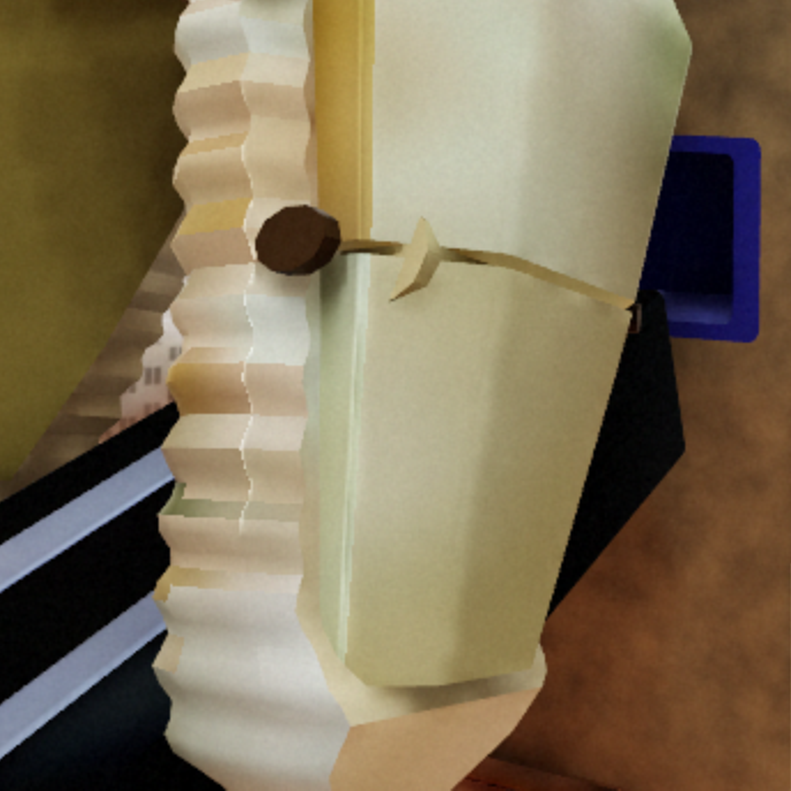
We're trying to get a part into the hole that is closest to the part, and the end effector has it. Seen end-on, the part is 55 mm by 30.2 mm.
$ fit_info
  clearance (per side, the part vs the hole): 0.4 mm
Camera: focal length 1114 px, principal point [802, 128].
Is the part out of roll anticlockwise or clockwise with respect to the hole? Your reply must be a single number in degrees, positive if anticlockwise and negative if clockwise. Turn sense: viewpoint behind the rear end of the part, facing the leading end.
0
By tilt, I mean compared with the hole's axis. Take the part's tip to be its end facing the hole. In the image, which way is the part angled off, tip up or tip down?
Tip up
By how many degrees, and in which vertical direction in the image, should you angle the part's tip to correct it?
17° down
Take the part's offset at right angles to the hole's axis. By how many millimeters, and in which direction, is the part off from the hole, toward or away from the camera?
5 mm away from the camera
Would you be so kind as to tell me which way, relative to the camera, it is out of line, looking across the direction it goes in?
Away from the camera
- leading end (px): [536, 358]
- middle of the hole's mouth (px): [598, 232]
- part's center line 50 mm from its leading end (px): [321, 534]
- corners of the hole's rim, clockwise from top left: [477, 149], [734, 151], [732, 325], [475, 306]
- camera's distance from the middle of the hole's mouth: 21.3 cm
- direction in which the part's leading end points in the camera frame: [0.35, -0.28, 0.89]
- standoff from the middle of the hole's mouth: 19 mm
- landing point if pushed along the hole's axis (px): [596, 341]
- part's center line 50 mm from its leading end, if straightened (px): [307, 423]
